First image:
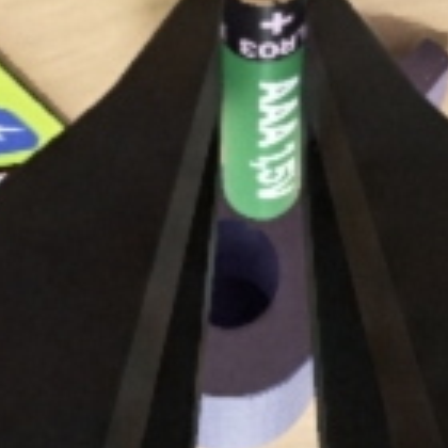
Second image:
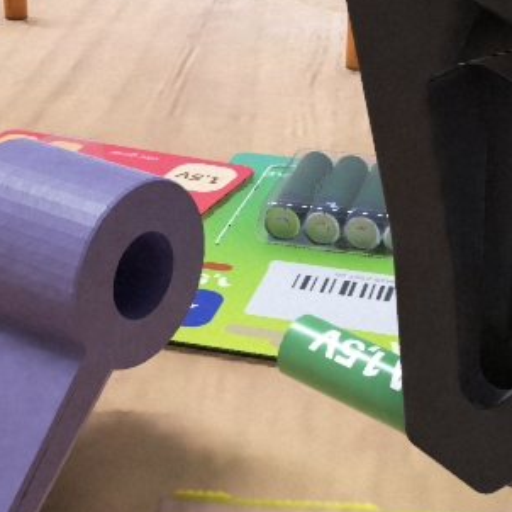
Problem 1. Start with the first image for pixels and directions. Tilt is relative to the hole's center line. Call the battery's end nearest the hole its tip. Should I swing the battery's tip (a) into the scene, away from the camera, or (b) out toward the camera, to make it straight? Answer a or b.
a
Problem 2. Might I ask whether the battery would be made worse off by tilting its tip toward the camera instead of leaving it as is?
Yes
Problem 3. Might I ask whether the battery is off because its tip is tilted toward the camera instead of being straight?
Yes
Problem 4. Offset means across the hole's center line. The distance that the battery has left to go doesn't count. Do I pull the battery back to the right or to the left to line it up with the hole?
left
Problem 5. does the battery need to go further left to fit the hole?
yes
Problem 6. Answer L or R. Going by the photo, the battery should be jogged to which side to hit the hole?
L
